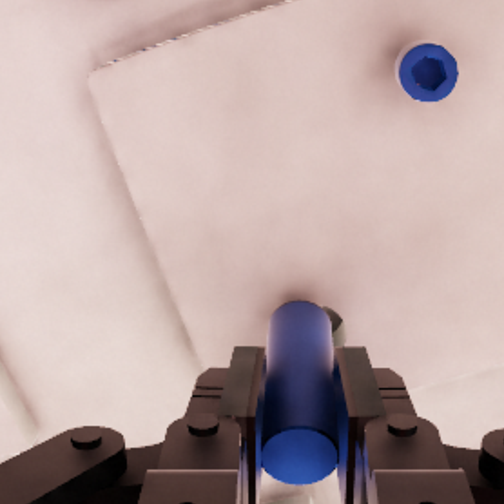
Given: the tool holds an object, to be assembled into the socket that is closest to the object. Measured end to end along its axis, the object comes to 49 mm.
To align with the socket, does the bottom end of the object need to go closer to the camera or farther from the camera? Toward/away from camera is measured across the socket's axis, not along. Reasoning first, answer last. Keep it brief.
Leading end at (299, 326), socket at (313, 334)
Gap along the axis ≈ 2.3 mm
Pushed straight in, it lands at (299, 322)
Its miss has a component of 12.4 px closer to the camera
Scale that way ≈ 3.44 px/mm
Offset = 12.4 / 3.44 = 3.6 mm
Answer: Farther

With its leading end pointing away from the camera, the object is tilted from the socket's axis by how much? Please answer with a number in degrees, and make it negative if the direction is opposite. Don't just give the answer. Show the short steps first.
If it were straight, the object would be seen about 28° from end-on
It's seen about 32° from end-on
Its tail end leans 32 - 28 = 4° farther from the camera, so its leading end points closer to the camera
Answer: -4

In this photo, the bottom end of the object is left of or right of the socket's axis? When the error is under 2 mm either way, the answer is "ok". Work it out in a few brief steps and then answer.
Leading end at (299, 326), socket at (313, 334)
Gap along the axis ≈ 2.3 mm
Pushed straight in, it lands at (299, 322)
Its miss has a component of 14.1 px left
Scale that way ≈ 3.89 px/mm
Offset = 14.1 / 3.89 = 3.6 mm
Answer: Left

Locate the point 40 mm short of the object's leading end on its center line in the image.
(299, 427)

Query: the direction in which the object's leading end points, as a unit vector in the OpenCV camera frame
[0.01, -0.46, 0.89]
